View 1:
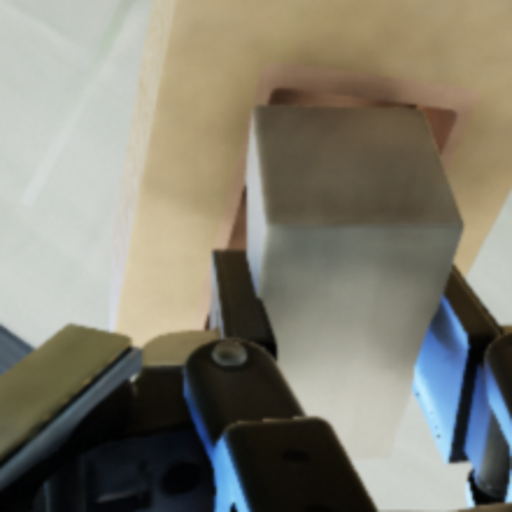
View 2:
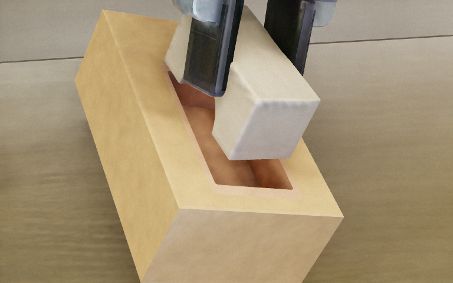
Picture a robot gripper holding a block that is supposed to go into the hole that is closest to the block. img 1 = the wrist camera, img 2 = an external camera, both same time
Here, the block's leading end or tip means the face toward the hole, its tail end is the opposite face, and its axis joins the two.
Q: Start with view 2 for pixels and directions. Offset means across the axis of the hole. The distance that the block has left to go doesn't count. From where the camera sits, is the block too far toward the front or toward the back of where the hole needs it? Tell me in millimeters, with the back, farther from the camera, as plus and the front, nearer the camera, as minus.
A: +2.1 mm

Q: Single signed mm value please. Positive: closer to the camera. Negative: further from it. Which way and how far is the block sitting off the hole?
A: -2.1

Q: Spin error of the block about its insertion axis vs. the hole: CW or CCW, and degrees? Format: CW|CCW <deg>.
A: CCW 8

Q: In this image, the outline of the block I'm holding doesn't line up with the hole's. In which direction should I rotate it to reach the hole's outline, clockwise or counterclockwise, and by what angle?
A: Clockwise, 8°.

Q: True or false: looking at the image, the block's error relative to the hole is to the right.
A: False

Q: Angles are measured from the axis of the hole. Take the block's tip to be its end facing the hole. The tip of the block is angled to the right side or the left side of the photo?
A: It is angled to the right side.
